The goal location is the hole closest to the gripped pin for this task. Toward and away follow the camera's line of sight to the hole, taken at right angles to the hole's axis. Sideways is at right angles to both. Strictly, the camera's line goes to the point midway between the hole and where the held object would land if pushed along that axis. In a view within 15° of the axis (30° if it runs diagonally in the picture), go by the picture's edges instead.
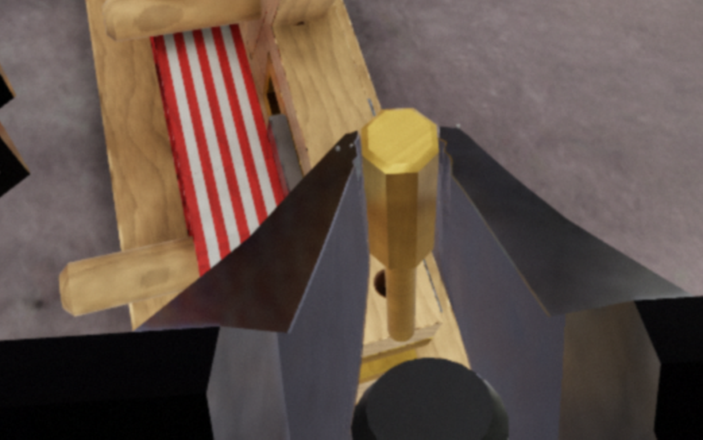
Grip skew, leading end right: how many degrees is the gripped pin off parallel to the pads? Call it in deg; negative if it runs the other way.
0
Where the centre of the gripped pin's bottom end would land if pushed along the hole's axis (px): (379,367)
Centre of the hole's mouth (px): (388,283)
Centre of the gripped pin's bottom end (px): (401,330)
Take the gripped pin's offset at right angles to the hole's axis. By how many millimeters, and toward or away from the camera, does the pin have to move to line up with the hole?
19 mm away from the camera.
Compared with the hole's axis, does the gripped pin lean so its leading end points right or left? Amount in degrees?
Right, 11°
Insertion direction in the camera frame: [-0.20, 0.61, 0.77]
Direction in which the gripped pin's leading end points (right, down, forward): [0.00, 0.67, 0.75]
